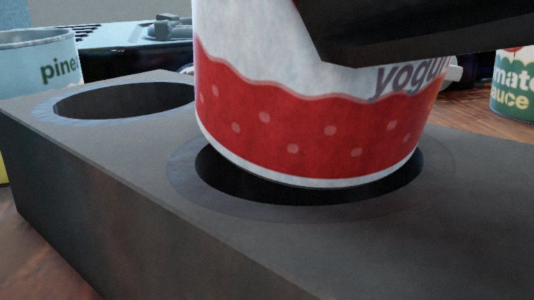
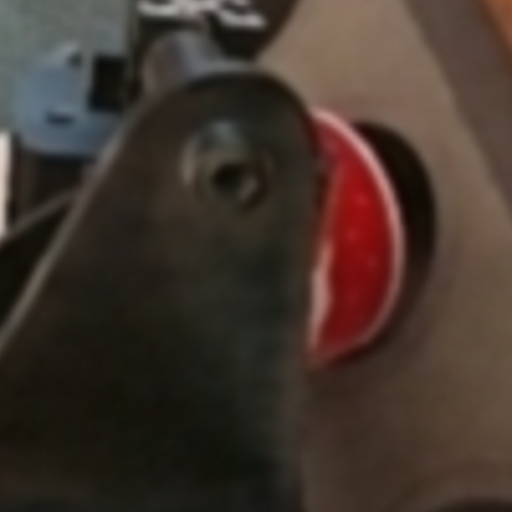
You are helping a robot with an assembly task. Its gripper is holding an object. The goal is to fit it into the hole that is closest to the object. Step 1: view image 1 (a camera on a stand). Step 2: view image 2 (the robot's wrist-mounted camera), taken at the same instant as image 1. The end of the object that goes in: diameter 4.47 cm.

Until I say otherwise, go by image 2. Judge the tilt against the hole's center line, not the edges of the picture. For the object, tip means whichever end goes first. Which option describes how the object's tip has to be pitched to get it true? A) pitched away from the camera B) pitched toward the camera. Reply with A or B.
B
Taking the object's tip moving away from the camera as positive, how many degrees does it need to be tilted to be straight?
-8°
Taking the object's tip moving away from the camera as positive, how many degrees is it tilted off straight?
8°
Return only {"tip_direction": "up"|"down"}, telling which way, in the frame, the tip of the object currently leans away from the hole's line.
{"tip_direction": "up"}
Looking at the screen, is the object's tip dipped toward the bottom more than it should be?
No
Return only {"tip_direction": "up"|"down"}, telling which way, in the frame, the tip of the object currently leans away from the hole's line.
{"tip_direction": "up"}
